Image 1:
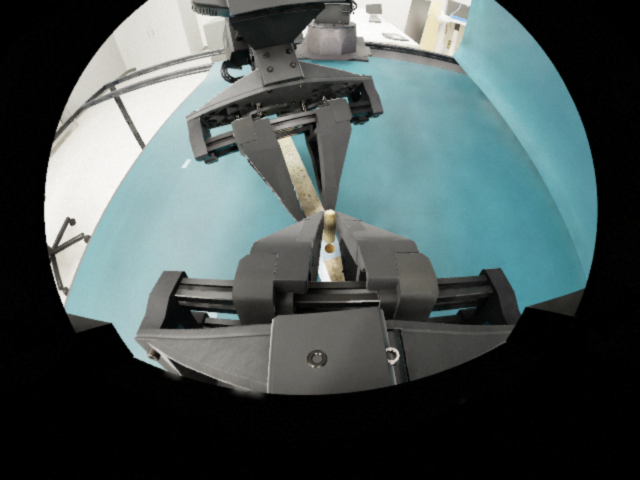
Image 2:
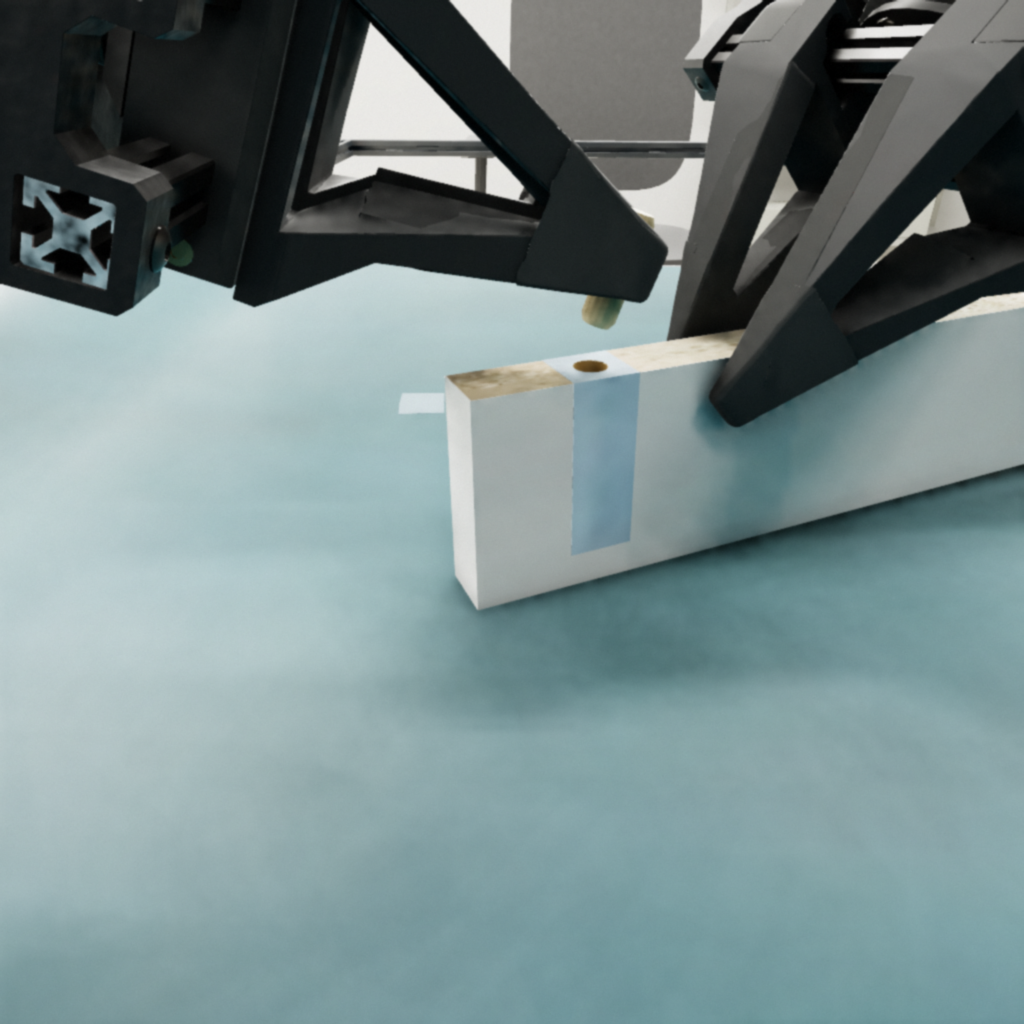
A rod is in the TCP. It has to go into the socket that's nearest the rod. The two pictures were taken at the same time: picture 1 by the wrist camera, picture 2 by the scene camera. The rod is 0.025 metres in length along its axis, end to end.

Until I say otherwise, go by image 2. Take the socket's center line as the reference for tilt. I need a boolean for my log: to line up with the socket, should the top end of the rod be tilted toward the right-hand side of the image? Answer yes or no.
no
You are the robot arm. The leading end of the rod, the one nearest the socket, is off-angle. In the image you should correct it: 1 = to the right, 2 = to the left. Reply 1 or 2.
1
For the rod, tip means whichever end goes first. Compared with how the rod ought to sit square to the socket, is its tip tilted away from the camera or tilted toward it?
Toward it
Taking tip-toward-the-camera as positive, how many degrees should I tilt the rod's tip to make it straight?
-3 degrees
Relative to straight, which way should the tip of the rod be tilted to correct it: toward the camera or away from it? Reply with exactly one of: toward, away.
away
